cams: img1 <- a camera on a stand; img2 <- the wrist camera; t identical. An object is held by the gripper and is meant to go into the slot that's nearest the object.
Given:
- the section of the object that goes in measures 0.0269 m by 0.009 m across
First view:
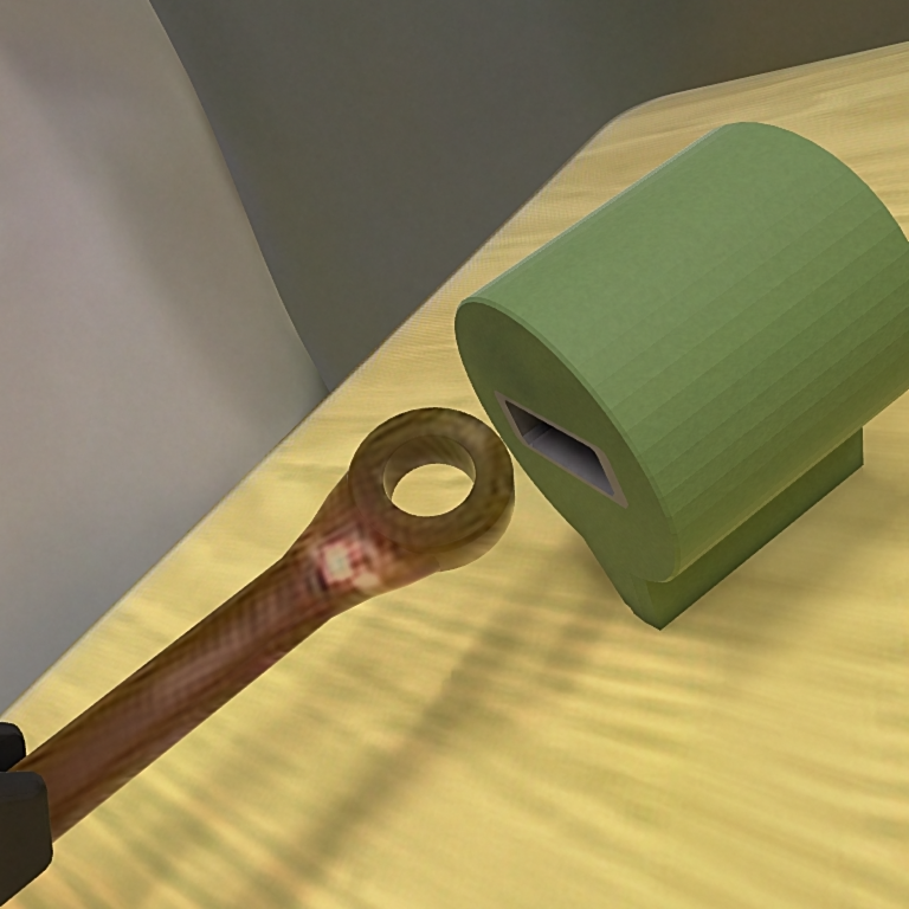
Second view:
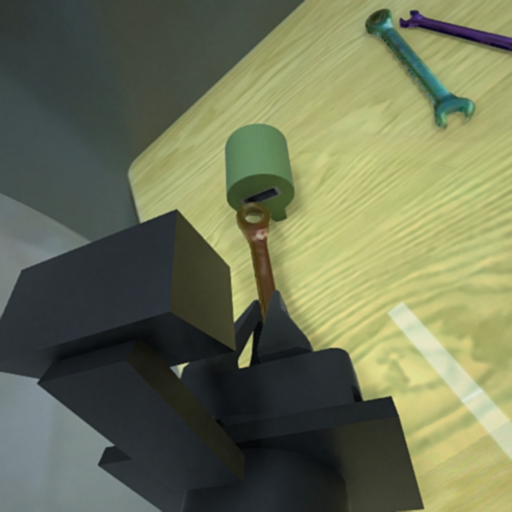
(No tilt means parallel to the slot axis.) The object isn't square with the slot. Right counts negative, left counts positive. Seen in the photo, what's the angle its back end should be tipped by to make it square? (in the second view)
5°

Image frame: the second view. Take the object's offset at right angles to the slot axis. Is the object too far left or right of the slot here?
left

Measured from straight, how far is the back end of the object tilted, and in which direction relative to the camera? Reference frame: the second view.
3°, toward the camera

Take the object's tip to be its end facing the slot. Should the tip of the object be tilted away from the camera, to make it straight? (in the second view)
No

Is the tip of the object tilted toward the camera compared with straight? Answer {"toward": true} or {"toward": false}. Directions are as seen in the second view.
{"toward": false}

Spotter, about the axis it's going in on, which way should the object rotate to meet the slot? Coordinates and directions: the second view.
Counterclockwise

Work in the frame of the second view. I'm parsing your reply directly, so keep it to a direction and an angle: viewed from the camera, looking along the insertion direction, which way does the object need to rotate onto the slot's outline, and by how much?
counterclockwise 31°

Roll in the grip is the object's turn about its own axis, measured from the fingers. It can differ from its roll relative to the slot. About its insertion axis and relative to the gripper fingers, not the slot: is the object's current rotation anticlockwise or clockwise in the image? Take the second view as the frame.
clockwise

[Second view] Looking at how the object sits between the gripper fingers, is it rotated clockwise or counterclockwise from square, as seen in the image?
Clockwise

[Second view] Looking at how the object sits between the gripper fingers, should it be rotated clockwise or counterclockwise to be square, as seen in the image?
Counterclockwise
